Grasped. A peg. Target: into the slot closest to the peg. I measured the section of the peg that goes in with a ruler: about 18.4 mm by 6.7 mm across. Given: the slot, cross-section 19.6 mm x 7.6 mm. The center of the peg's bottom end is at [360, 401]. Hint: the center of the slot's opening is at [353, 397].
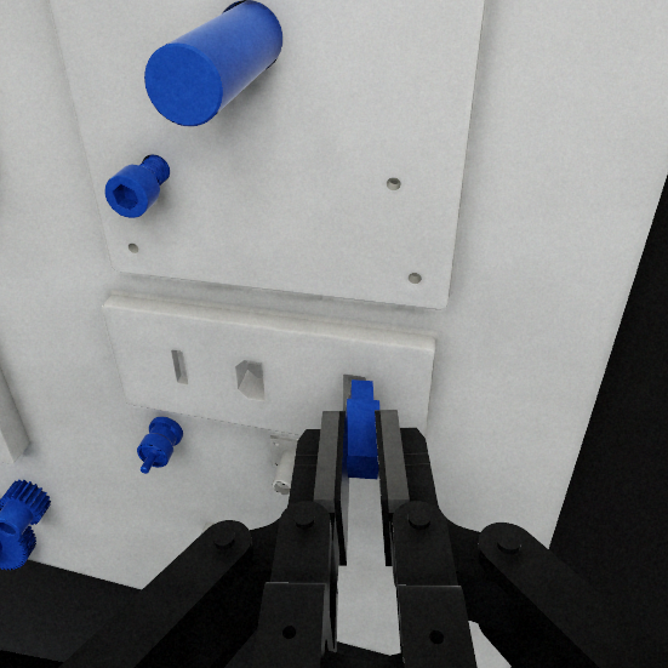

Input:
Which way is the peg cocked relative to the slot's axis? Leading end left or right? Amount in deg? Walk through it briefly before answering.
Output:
Leading end at [360, 401]
20 mm back along its center line: [362, 451]
If it were straight, that would be at [350, 450]
The difference has a component of 11.9 px right
At about 3.44 px/mm, that's 11.9 / 3.44 = 3.5 mm
Its rear end leans asin(3.5 / 20) = 10° that way, so its leading end points left
Final answer: left, 10 degrees
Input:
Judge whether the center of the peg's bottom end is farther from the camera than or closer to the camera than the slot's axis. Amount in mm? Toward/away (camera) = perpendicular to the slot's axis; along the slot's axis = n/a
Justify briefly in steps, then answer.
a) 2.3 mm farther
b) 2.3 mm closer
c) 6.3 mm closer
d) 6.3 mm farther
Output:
Leading end at [360, 401], slot at [353, 397]
Gap along the axis ≈ 7.2 mm
Pushed straight in, it lands at [363, 385]
Its miss has a component of 13.4 px closer to the camera
Scale that way ≈ 2.12 px/mm
Offset = 13.4 / 2.12 = 6.3 mm
Final answer: c
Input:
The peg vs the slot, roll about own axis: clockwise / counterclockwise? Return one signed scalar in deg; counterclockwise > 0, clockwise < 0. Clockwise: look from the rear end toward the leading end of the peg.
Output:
-2
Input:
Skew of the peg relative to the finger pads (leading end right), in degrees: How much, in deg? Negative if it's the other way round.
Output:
0
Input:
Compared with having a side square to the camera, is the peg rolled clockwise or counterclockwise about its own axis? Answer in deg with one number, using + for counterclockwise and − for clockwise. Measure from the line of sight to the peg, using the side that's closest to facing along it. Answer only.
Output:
-5
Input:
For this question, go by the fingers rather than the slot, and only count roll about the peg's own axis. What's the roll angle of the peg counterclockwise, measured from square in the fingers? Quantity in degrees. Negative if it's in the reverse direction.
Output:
-7
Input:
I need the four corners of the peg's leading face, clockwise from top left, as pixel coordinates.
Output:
[351, 379], [372, 380], [369, 421], [348, 420]
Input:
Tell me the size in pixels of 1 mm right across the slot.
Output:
3.0
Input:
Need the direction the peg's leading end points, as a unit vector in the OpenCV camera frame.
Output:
[0.09, -0.52, 0.85]
